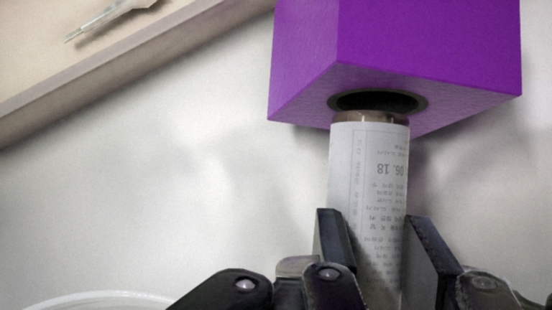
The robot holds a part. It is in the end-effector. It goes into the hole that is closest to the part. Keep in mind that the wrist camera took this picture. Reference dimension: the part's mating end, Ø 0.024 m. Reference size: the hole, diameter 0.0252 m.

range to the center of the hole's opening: 17.7 cm

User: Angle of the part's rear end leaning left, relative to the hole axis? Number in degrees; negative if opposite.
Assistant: 1
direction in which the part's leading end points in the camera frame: [0.07, -0.99, 0.08]
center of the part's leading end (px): [370, 115]
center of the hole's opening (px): [376, 104]
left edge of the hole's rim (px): [335, 103]

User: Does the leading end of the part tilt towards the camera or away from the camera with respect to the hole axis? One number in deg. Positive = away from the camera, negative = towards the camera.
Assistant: -8

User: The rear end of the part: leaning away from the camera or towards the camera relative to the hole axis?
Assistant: away
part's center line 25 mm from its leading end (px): [366, 196]
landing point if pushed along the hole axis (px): [370, 104]
